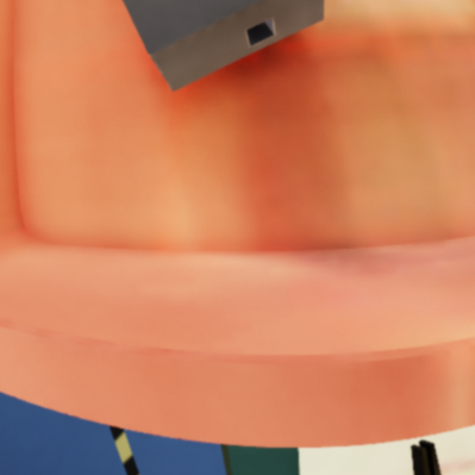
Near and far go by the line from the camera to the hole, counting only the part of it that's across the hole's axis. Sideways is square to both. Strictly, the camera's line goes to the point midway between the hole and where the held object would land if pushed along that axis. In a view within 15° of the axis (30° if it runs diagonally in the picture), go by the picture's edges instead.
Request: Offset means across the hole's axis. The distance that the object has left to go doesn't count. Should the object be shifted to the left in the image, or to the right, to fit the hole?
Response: It should be shifted to the right.

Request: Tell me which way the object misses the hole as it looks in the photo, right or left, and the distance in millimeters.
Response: Left, 5.4 millimeters

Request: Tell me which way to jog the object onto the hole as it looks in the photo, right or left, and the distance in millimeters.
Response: Right, 5.4 millimeters

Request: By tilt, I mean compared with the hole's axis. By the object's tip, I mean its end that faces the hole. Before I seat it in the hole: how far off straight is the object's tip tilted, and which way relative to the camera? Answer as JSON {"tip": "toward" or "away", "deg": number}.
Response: {"tip": "away", "deg": 8}

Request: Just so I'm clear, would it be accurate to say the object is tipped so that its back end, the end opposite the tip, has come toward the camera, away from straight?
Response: Yes
